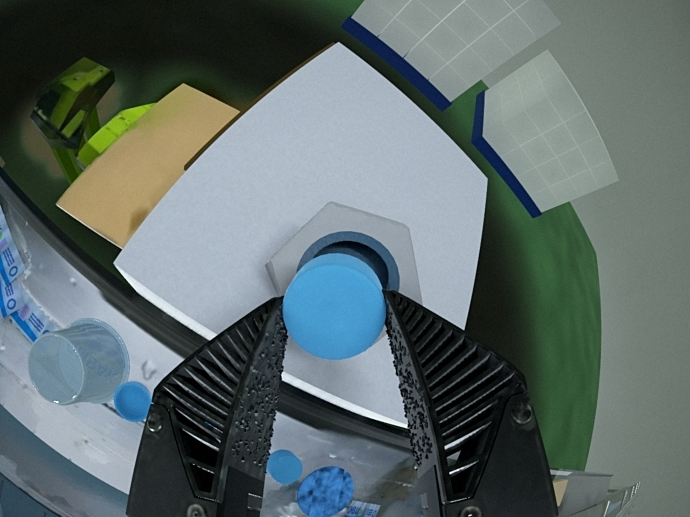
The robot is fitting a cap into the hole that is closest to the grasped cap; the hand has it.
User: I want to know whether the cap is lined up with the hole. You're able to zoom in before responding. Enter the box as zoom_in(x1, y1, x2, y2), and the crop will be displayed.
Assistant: zoom_in(220, 160, 440, 380)
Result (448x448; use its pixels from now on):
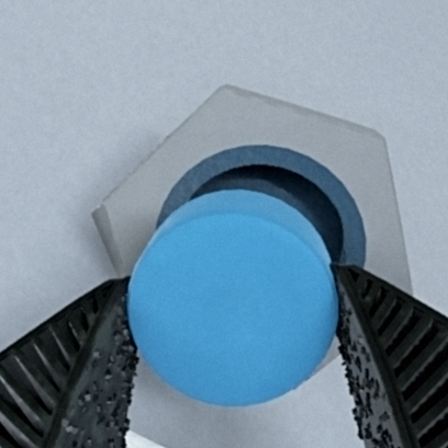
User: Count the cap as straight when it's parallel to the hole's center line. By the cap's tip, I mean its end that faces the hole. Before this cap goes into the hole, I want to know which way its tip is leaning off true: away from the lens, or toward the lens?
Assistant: Away from the lens
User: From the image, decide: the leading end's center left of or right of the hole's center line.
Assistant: Left
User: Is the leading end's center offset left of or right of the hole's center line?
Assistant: Left
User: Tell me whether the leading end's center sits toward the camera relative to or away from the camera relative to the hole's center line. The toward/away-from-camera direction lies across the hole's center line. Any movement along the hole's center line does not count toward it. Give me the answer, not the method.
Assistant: Toward
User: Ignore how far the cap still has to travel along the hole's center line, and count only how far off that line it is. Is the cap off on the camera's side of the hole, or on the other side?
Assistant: the camera's side
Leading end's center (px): (236, 284)
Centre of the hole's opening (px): (259, 250)
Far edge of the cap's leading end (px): (220, 369)
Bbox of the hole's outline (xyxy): [173, 164, 347, 329]
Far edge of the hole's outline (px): (243, 328)
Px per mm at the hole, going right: 4.5
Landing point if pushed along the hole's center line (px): (248, 237)
